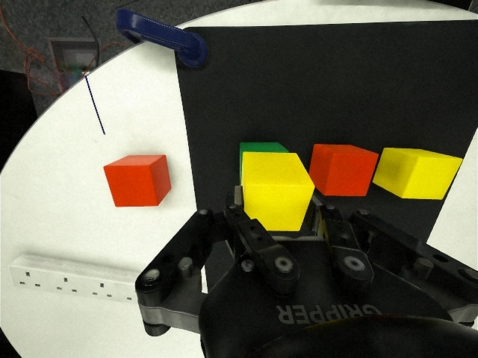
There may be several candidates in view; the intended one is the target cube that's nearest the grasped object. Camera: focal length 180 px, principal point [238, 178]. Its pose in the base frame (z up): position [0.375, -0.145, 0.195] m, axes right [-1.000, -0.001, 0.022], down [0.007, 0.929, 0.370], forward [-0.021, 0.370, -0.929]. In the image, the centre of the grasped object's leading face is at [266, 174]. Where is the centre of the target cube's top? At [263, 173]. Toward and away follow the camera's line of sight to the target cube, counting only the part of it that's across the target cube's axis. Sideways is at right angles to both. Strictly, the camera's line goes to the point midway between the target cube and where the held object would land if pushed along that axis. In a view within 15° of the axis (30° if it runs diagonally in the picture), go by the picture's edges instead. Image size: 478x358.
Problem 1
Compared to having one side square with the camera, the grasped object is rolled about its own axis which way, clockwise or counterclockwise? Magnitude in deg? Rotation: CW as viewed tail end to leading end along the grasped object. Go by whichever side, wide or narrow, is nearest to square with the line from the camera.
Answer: Clockwise, 18°
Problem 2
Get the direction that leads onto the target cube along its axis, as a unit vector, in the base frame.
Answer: [0.00, 0.00, -1.00]
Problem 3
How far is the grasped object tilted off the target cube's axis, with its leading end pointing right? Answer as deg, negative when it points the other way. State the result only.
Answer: +7
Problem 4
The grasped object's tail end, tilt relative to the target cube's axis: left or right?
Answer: Left
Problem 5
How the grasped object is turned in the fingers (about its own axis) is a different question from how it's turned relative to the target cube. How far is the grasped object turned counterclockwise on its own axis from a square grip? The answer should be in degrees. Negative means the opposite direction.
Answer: -1
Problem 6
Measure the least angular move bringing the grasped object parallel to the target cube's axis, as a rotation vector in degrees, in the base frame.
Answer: [14, -1, 0]
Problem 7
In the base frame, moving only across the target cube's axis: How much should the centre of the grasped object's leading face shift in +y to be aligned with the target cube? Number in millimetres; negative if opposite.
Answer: +4.4
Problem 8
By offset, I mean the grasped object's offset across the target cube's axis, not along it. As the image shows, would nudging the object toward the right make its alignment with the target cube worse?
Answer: Yes
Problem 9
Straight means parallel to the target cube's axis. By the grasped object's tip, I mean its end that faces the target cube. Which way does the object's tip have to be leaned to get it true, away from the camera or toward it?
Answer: Away
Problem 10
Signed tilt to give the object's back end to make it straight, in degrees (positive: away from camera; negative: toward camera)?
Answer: -13°
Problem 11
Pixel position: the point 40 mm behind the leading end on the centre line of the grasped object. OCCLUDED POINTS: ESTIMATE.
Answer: [273, 202]
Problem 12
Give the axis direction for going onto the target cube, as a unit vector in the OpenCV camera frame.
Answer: [-0.02, -0.37, 0.93]
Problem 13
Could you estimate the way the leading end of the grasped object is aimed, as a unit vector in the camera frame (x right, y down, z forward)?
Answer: [-0.01, -0.59, 0.81]
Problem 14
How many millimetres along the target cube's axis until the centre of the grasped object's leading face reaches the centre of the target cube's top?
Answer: Hard to tell at this size: roughly 7 to 27 mm. A closer look would help.
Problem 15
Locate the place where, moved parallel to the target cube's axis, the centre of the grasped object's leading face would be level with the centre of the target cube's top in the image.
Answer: [264, 169]
